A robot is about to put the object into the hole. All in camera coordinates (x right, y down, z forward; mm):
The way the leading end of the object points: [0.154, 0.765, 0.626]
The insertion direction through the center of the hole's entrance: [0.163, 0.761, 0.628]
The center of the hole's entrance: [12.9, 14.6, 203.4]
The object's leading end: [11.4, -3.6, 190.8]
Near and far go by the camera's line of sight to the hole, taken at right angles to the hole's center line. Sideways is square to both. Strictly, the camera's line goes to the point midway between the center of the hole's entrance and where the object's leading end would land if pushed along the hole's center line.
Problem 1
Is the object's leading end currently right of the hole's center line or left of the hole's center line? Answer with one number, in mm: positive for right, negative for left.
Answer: 2.3

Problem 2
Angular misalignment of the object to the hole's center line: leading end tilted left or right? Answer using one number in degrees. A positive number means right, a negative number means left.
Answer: -1

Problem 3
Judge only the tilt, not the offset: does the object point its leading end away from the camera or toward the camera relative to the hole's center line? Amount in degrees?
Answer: 0°

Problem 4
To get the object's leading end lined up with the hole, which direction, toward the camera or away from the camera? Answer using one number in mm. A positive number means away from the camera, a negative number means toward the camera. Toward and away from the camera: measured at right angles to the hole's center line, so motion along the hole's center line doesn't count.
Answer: -1.7
